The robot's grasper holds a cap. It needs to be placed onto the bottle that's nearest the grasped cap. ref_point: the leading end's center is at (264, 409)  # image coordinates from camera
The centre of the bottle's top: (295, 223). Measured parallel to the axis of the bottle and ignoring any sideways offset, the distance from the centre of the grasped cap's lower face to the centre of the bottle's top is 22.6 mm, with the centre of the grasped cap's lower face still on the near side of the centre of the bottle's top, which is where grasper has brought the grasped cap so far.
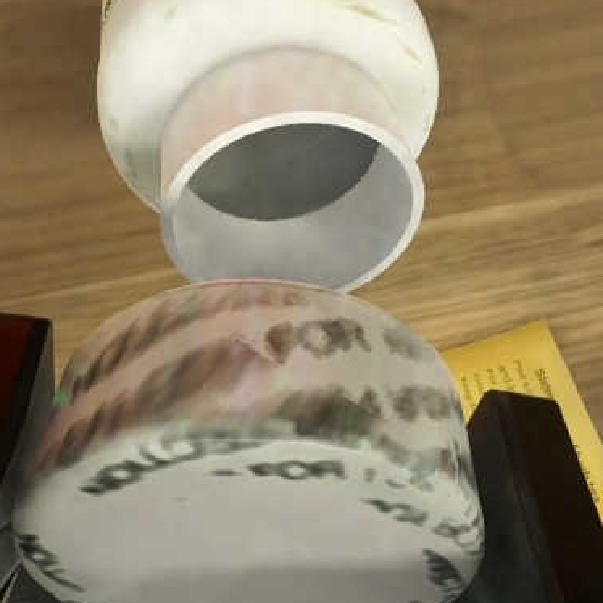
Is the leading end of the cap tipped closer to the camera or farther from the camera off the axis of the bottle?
farther
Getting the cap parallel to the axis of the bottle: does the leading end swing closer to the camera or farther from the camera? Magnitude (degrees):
closer, 6.3 deg
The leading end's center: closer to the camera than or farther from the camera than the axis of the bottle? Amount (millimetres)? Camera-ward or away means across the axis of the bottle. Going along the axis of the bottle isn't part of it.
farther, 3 mm
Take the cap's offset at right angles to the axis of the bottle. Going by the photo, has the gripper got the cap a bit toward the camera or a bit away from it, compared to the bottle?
A bit away from the camera, 3 mm.
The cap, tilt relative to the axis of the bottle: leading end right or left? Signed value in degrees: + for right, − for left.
9.3
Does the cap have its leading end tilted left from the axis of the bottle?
no
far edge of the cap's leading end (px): (283, 507)
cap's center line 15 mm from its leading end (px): (254, 549)
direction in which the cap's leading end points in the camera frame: [0.02, -0.71, 0.71]
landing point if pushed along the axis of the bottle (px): (241, 248)
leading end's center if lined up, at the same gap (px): (328, 383)
